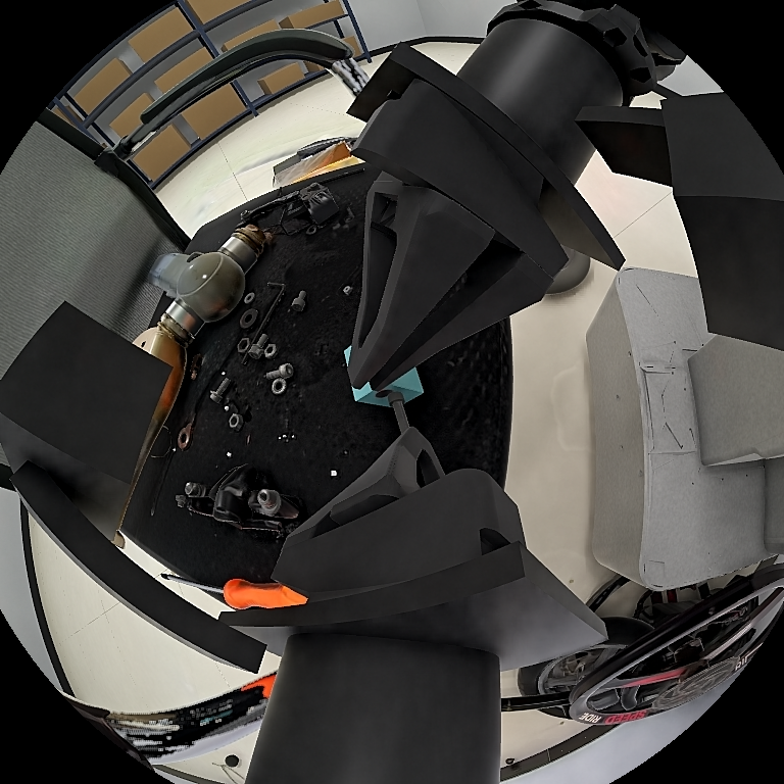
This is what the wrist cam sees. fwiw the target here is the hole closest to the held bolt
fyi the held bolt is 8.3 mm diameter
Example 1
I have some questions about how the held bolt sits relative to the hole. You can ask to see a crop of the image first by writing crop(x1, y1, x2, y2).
crop(320, 350, 430, 460)
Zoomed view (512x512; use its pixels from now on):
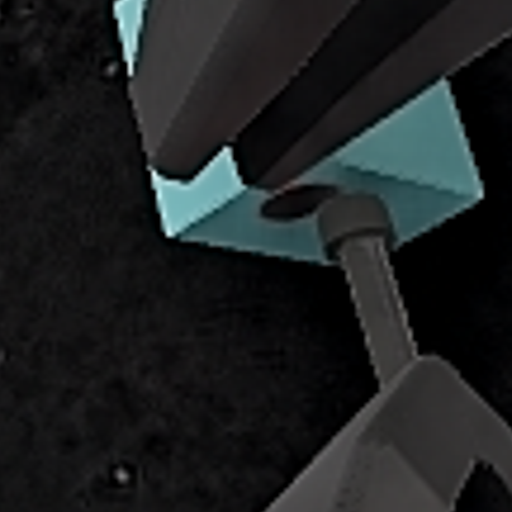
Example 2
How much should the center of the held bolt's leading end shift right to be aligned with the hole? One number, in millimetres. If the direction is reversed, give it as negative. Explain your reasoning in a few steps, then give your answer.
Leading end at [348, 207], hole at [299, 202]
Gap along the axis ≈ 2.3 mm
Pushed straight in, it lands at [343, 189]
Its miss has a component of 45.6 px right
Scale that way ≈ 9.04 px/mm
Offset = 45.6 / 9.04 = 5.0 mm
Answer: -5.0
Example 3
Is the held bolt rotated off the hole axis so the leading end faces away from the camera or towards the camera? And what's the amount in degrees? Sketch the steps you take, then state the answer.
Leading end at [348, 207]
10 mm back along its center line: [371, 285]
If it were straight, that would be at [372, 290]
The difference has a component of 4.3 px towards the camera
At about 2.98 px/mm, that's 4.3 / 2.98 = 1.4 mm
Its tail end leans asin(1.4 / 10) = 8° that way, so its leading end points away from the camera
Answer: 8 deg away
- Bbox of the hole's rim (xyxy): [260, 183, 339, 220]
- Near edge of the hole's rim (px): [294, 187]
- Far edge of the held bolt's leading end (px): [353, 225]
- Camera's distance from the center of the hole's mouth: 15.9 cm
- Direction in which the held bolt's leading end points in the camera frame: [-0.24, -0.82, 0.51]
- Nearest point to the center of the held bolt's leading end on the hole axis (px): [304, 220]
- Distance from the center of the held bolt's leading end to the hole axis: 5.0 mm
